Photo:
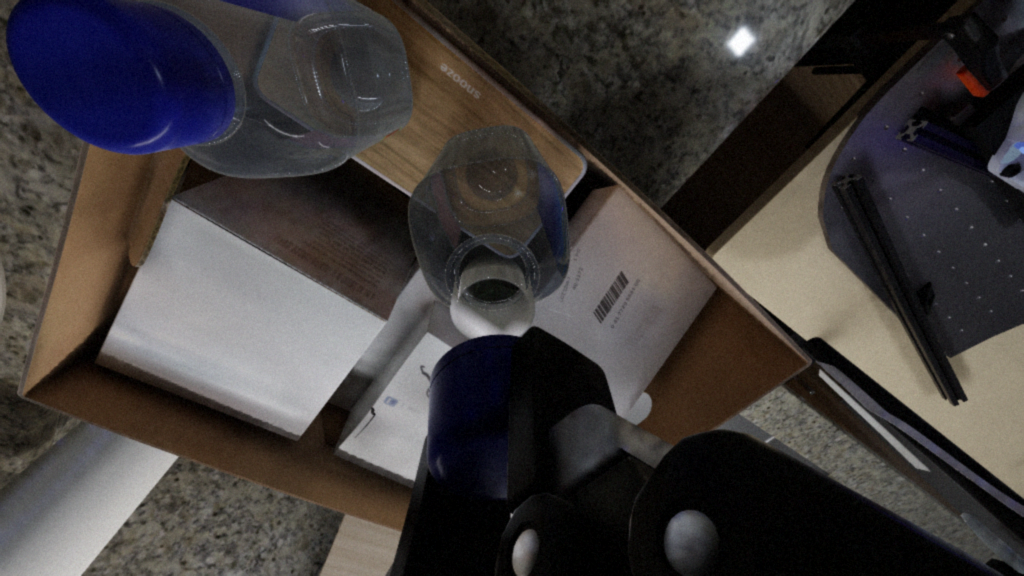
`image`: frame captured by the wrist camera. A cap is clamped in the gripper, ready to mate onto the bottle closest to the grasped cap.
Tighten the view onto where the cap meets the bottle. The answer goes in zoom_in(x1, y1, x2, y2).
zoom_in(360, 230, 640, 510)
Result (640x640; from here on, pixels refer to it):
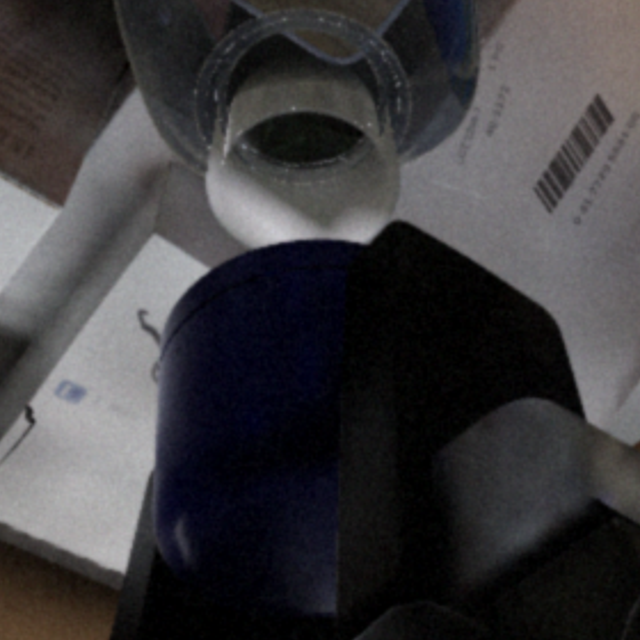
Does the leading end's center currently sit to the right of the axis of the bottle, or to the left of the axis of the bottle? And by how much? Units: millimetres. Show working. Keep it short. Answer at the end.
Leading end at (306, 345), bottle at (304, 185)
Gap along the axis ≈ 24.9 mm
Pushed straight on, it lands at (305, 211)
Its miss has a component of 0.8 px to the right
Scale that way ≈ 7.65 px/mm
Offset = 0.8 / 7.65 = 0.1 mm
Answer: right, 0.1 mm
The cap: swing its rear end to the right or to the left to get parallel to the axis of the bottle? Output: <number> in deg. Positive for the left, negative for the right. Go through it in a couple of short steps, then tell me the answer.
Leading end at (306, 345)
20 mm back along its center line: (326, 520)
If it were straight, that would be at (307, 509)
The difference has a component of 18.9 px to the right
At about 11.52 px/mm, that's 18.9 / 11.52 = 1.6 mm
Its rear end leans asin(1.6 / 20) = 5° that way, so its leading end points to the left
Answer: 5
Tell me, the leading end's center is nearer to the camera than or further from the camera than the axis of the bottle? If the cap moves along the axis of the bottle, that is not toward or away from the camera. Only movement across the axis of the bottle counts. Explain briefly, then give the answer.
Leading end at (306, 345), bottle at (304, 185)
Gap along the axis ≈ 24.9 mm
Pushed straight on, it lands at (305, 211)
Its miss has a component of 25.6 px further from the camera
Scale that way ≈ 6.36 px/mm
Offset = 25.6 / 6.36 = 4.0 mm
Answer: further
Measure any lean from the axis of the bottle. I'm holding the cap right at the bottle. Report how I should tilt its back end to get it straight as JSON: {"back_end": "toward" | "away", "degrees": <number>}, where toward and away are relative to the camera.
{"back_end": "toward", "degrees": 5}
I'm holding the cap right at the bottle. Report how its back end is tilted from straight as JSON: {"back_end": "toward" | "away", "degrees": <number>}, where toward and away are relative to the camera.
{"back_end": "away", "degrees": 5}
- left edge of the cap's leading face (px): (160, 357)
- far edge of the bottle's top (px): (304, 263)
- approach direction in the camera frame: [-0.05, -0.49, 0.87]
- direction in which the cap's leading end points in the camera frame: [-0.13, -0.56, 0.82]
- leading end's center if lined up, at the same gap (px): (305, 316)
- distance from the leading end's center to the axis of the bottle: 4.0 mm
